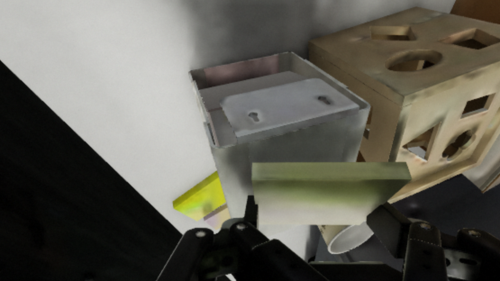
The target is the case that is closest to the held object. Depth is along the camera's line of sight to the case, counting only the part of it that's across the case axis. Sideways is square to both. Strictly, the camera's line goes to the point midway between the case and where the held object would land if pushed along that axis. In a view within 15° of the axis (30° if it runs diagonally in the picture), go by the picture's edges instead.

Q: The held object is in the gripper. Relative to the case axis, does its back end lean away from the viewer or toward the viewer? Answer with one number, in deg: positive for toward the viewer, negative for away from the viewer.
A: -6
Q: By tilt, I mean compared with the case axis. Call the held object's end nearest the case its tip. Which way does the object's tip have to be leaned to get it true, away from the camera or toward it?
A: Away
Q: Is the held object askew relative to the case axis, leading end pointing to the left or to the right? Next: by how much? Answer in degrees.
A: 26° right
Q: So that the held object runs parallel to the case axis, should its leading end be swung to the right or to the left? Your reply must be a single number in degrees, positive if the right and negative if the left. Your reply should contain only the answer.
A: -26
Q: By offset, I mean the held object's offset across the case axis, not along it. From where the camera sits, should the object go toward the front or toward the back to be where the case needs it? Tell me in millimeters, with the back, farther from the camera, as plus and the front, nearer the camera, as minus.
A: +22 mm
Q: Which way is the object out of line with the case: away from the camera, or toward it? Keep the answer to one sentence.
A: It is out of line toward the camera.
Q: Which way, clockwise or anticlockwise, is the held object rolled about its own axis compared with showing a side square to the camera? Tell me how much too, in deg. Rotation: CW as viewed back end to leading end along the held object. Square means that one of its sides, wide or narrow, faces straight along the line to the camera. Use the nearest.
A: 12° clockwise
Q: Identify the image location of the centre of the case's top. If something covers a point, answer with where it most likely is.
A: (302, 184)
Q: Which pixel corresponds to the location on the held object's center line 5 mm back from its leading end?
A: (316, 199)
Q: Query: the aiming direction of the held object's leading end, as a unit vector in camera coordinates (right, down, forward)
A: [0.01, -0.85, 0.52]
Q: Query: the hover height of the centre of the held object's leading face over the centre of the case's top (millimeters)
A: 26
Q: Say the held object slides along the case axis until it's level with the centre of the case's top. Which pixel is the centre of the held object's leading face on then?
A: (297, 166)
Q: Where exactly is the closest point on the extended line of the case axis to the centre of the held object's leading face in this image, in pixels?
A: (318, 210)
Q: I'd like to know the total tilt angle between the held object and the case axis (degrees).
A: 26
